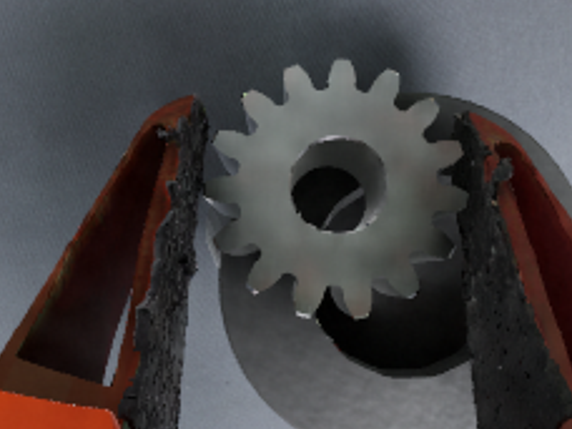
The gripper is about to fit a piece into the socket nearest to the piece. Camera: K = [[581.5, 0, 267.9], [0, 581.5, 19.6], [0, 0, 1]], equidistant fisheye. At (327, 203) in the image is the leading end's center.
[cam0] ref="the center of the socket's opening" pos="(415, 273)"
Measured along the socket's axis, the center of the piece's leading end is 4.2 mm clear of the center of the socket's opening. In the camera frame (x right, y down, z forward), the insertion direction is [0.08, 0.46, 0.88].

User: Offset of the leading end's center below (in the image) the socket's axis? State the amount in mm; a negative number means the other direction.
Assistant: -14.7
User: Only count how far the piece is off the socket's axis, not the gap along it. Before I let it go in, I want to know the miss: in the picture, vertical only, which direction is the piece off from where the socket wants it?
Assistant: Up
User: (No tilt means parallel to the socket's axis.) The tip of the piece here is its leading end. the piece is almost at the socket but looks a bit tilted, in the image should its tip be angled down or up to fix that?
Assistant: its tip should be angled down.
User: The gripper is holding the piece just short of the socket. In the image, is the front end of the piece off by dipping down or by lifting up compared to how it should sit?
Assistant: up
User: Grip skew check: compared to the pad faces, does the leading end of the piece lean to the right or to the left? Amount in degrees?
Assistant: 0 deg
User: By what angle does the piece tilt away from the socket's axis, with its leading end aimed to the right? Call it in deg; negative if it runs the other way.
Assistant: -3
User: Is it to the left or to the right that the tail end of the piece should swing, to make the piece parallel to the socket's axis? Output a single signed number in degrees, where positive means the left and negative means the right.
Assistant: +3
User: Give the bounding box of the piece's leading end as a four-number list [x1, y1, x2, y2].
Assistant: [221, 101, 432, 308]
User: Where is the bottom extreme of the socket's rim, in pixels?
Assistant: (419, 378)
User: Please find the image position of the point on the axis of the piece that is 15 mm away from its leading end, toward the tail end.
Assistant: (333, 193)
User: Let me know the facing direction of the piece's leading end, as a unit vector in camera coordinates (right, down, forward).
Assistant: [0.03, 0.42, 0.91]
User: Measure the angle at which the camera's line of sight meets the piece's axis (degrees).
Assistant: 8
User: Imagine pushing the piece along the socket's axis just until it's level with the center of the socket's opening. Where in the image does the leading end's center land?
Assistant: (327, 207)
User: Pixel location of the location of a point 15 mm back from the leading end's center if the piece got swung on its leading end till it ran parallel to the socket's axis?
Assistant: (329, 189)
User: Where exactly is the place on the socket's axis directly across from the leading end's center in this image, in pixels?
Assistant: (419, 272)
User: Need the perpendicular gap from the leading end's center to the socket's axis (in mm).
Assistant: 22.7
